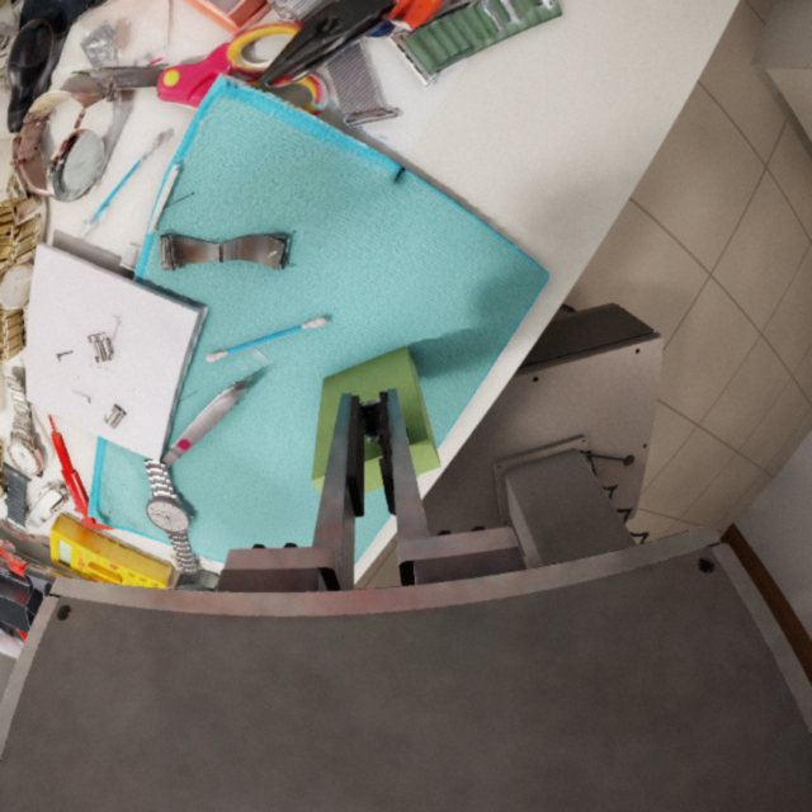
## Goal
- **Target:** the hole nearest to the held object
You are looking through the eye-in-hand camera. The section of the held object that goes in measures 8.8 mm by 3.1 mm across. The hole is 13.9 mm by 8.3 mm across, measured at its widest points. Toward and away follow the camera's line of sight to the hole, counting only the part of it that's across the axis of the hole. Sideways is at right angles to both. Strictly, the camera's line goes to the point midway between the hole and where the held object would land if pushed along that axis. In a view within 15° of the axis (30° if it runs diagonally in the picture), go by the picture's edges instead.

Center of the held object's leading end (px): [376, 439]
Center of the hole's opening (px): [392, 439]
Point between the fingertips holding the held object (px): [371, 413]
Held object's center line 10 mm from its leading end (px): [371, 420]
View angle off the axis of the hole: 54 degrees
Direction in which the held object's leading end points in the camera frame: [0.19, 0.81, 0.56]
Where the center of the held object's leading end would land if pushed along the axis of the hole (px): [378, 441]

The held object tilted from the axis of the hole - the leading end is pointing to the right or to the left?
Left

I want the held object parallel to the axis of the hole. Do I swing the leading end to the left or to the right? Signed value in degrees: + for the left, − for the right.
-10

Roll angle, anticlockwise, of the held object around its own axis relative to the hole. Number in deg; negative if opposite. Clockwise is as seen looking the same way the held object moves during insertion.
4
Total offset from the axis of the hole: 6.4 mm
